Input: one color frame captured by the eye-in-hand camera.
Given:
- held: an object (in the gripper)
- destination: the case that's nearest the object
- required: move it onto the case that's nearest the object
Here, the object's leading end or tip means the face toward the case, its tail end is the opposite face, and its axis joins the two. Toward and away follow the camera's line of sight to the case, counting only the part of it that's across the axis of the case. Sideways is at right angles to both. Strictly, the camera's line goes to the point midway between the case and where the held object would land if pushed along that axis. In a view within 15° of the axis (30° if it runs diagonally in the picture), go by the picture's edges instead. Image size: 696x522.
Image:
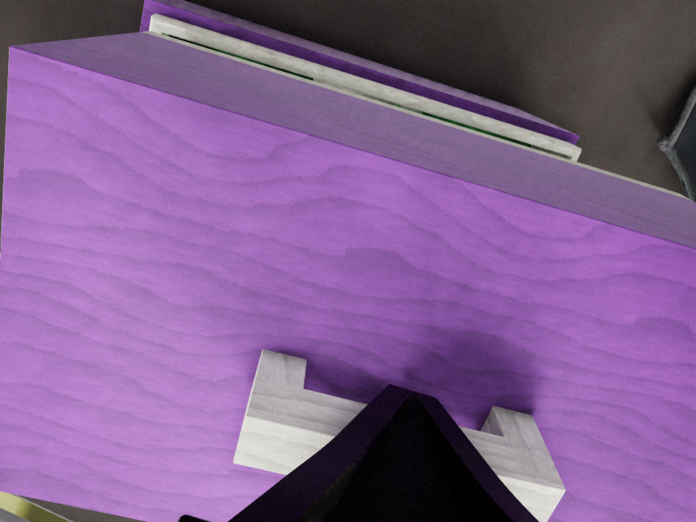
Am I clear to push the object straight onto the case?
Not yet. Tilt the object's tail end 8.8° right and 7.2° farther from the camera, pivoting on its leading end. Shift the object 7.3 mm closer to the camera. Then guide it straight on.
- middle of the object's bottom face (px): (377, 266)
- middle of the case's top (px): (352, 217)
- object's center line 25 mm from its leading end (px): (381, 300)
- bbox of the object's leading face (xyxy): [93, 25, 693, 439]
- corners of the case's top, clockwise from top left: (151, 15), (584, 150), (486, 351), (107, 289)
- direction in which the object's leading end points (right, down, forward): [0.00, -0.41, 0.91]
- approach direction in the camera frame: [-0.19, -0.44, 0.88]
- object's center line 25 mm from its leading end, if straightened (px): (396, 302)
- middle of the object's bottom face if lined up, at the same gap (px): (369, 249)
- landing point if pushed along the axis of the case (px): (360, 232)
